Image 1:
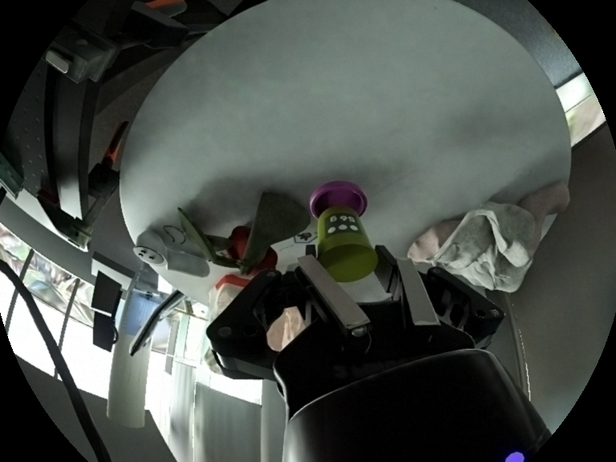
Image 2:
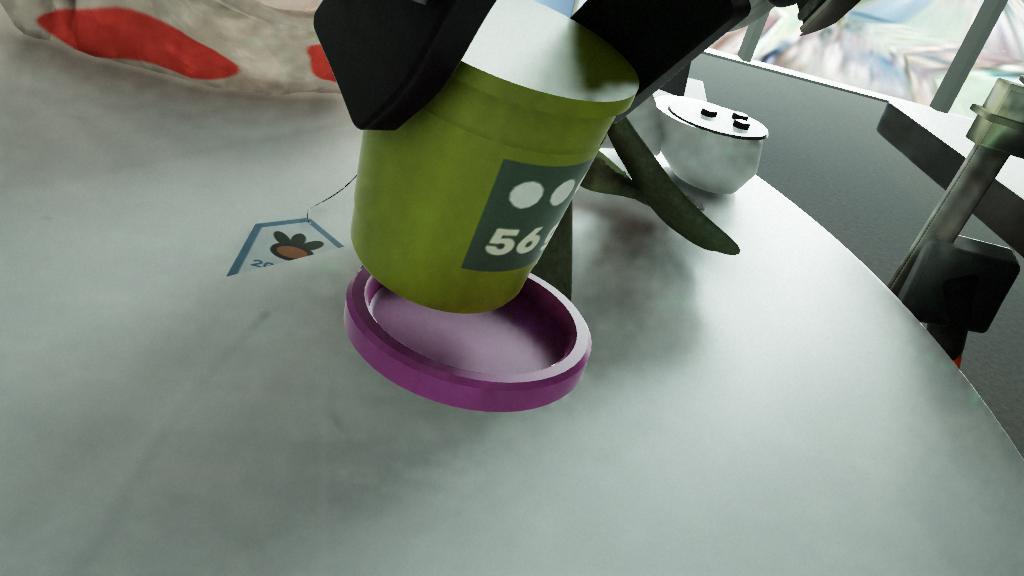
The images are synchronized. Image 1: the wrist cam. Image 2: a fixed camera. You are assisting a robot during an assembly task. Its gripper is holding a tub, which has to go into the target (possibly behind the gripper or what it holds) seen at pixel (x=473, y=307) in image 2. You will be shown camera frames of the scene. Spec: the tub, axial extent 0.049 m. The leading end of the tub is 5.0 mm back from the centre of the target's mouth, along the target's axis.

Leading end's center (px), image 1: [338, 221]
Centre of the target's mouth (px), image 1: [339, 207]
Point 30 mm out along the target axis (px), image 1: [342, 235]
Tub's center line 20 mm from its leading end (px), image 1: [340, 237]
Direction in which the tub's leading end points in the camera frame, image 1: [0.00, -0.69, 0.72]
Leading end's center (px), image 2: [437, 255]
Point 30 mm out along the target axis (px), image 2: [509, 170]
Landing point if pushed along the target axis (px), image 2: [433, 276]
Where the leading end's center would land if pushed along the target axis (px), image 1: [338, 217]

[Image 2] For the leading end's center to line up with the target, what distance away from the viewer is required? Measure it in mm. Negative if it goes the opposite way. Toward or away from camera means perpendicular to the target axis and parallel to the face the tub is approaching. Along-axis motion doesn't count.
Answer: -9

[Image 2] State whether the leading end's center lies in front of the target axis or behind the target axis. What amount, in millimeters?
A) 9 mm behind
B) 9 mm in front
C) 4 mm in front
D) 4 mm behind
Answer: A

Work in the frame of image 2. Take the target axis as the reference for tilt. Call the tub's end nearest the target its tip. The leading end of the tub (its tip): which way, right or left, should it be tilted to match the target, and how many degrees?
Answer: Right, 6°

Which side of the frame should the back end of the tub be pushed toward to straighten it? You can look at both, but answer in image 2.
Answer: Left

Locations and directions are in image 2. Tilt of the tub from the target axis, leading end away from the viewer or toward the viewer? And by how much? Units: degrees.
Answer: 7 deg away

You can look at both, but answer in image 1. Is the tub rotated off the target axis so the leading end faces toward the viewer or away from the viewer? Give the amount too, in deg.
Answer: 9 deg away

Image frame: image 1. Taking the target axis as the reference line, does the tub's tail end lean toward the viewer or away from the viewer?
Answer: Toward

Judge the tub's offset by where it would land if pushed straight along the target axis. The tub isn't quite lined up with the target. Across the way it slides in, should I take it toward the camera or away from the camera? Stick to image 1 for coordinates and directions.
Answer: toward

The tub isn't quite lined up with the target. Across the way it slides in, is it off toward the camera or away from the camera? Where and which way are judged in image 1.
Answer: away

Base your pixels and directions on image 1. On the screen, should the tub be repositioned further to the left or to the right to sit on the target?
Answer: It should be repositioned further to the right.

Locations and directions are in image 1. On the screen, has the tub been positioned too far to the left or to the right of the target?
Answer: It has been positioned too far to the left.
